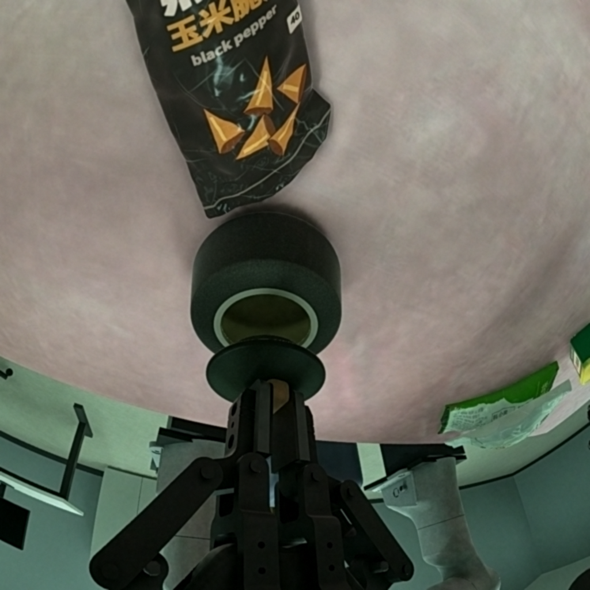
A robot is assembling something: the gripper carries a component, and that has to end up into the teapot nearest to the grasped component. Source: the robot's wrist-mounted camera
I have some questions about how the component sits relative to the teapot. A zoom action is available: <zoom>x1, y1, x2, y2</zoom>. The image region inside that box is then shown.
<zoom>180, 230, 360, 410</zoom>
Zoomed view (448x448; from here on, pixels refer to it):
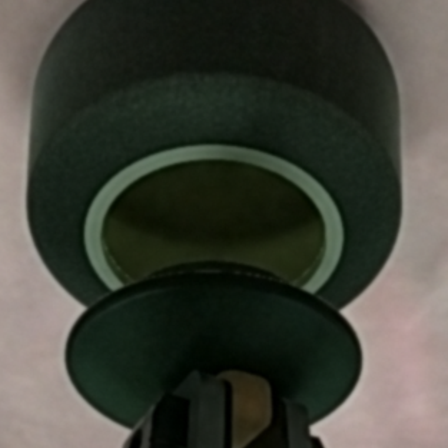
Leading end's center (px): (214, 325)
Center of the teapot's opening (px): (213, 247)
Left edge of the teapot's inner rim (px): (100, 245)
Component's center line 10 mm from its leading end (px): (213, 364)
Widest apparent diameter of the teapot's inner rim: 226 px
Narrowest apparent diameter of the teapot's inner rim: 157 px
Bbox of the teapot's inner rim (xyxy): [100, 159, 325, 317]
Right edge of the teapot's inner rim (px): (327, 247)
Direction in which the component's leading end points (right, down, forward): [-0.05, -0.65, 0.76]
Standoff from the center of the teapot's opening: 18.1 mm
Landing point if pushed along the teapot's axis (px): (214, 262)
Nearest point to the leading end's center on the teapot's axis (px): (213, 310)

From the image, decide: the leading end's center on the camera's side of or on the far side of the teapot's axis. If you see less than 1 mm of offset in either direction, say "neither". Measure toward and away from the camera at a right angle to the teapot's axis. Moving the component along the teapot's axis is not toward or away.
Far side

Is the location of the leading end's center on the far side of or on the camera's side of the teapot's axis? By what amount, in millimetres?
5.1 mm to the far side

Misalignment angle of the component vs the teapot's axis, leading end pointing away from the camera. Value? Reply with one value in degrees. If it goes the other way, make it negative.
-1
